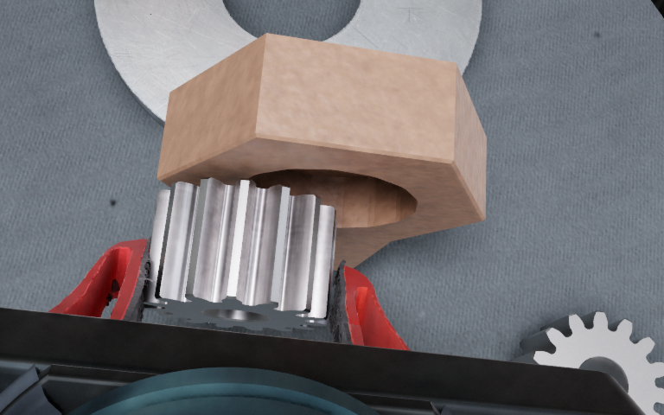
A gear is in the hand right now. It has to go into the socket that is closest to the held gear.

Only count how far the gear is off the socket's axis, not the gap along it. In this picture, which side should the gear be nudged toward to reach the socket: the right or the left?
It should be nudged toward the right.
